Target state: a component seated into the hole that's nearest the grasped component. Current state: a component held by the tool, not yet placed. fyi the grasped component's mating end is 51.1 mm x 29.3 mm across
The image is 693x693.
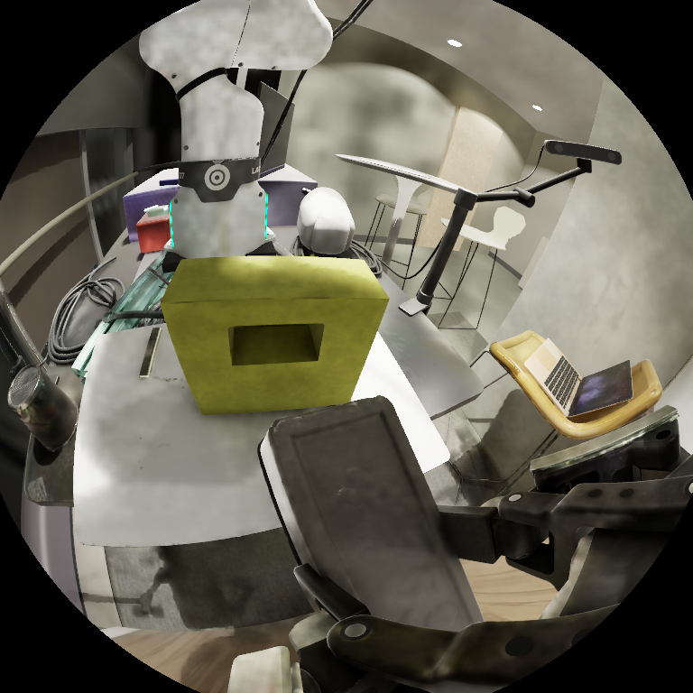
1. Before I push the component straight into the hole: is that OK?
Not yet. Tilt the component's rear end 7 deg to the left and 14 deg toward the viewer, pivoting on its leading end. Roll it 8 deg anticlockwise, as seen from its rear end. Shift the component 13.8 mm to the left and 11.5 mm away from the viewer. Then slide it straight in.

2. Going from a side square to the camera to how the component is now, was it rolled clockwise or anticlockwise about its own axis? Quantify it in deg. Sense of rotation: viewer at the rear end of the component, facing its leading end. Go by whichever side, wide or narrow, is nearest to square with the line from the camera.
clockwise, 24 deg

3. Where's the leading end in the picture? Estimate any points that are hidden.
[318, 416]

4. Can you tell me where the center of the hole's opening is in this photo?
[275, 345]

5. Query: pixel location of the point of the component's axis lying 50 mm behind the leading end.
[366, 535]

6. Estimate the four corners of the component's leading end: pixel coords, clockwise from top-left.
[269, 416], [381, 390], [351, 415], [259, 438]

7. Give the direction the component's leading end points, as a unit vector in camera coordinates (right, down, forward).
[-0.36, -0.83, 0.42]

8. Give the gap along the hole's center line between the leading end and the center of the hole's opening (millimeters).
53.0 mm

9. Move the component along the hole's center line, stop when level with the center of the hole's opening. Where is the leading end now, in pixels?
[298, 326]
